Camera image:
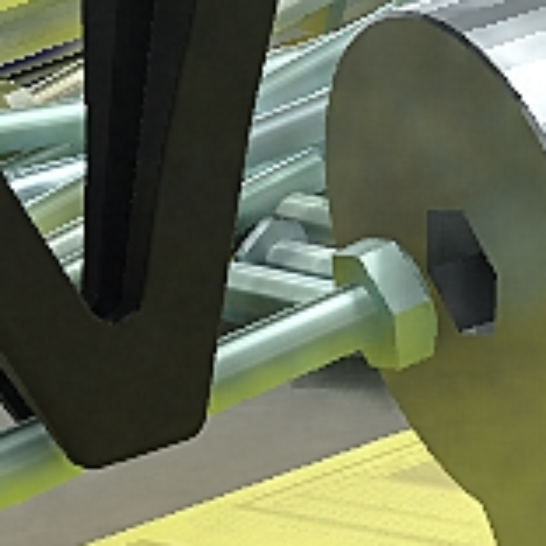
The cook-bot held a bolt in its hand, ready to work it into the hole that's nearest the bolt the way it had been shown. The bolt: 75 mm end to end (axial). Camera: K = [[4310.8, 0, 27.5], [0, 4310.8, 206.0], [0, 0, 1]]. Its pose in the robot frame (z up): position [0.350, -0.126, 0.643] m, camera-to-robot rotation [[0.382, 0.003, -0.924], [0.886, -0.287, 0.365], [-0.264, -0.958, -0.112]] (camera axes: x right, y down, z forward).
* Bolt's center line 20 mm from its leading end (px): (246, 363)

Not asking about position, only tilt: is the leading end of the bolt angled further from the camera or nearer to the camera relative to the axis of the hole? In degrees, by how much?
3.8° nearer

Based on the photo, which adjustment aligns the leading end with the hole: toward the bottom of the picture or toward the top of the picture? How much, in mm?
0.2 mm up

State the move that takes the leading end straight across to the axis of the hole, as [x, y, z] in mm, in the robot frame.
[0.6, 0.0, 0.3]
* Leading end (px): (406, 293)
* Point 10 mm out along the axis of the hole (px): (381, 299)

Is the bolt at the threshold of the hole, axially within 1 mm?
No
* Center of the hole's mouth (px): (460, 272)

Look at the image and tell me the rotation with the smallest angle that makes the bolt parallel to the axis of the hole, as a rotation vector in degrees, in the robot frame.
[-5, 0, 3]

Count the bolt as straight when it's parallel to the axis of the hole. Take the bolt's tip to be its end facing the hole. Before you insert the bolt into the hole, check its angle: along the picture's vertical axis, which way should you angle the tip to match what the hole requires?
Down

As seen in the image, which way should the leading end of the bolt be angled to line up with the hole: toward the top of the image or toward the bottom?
bottom
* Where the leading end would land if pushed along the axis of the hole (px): (458, 275)
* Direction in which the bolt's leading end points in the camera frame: [0.88, -0.37, 0.30]

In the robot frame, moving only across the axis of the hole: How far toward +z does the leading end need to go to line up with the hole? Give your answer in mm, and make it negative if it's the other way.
0.3

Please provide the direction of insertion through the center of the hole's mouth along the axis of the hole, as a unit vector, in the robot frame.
[0.00, 1.00, 0.00]
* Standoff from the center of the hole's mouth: 6.6 mm
